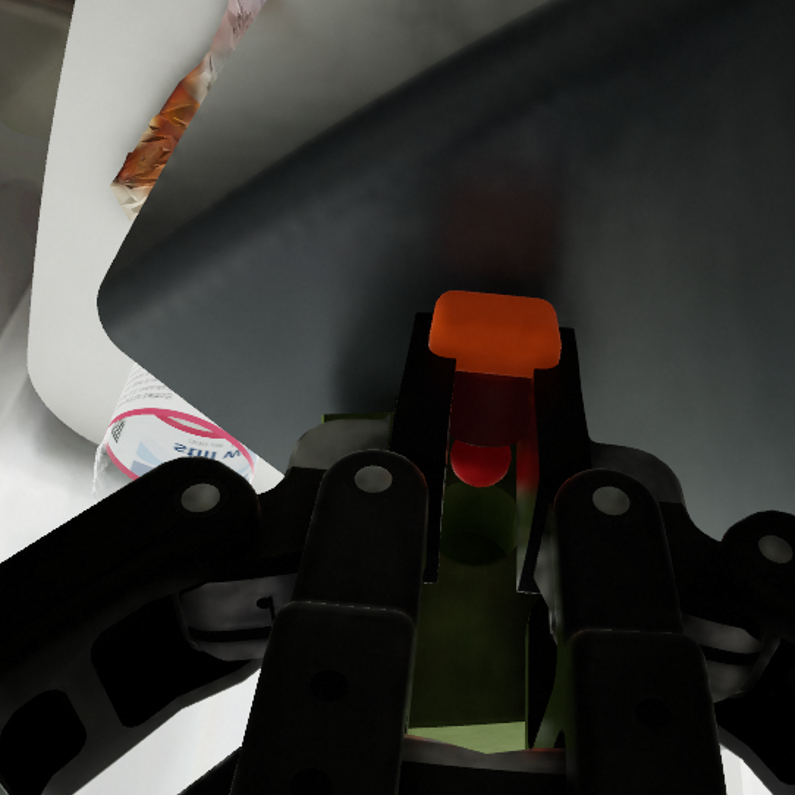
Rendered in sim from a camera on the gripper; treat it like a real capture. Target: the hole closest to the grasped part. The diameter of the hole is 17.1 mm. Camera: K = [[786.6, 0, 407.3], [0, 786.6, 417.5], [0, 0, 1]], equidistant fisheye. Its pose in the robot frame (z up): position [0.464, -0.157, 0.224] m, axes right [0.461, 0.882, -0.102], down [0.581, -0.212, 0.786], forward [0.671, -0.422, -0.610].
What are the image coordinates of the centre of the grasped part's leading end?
[477, 481]
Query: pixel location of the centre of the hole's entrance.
[474, 521]
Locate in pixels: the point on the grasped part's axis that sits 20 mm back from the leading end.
[490, 374]
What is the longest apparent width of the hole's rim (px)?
98
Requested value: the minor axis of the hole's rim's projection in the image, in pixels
84
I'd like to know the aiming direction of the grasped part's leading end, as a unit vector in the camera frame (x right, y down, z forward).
[-0.05, 0.86, 0.51]
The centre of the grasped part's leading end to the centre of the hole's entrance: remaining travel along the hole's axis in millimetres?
8.2 mm
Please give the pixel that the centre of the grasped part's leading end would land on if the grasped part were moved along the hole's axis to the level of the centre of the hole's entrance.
[474, 507]
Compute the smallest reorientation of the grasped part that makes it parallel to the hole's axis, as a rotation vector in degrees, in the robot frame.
[10, 19, 1]
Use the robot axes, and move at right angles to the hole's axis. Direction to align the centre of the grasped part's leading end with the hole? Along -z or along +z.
+z
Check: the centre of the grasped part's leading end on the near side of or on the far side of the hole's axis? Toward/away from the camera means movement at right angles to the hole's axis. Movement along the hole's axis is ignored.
far side
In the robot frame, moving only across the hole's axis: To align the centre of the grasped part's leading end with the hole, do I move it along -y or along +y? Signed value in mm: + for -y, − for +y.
-0.1
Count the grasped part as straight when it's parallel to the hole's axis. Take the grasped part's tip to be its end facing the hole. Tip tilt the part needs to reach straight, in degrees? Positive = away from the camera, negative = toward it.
+22°
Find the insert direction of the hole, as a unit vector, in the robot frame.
[0.89, -0.46, 0.00]
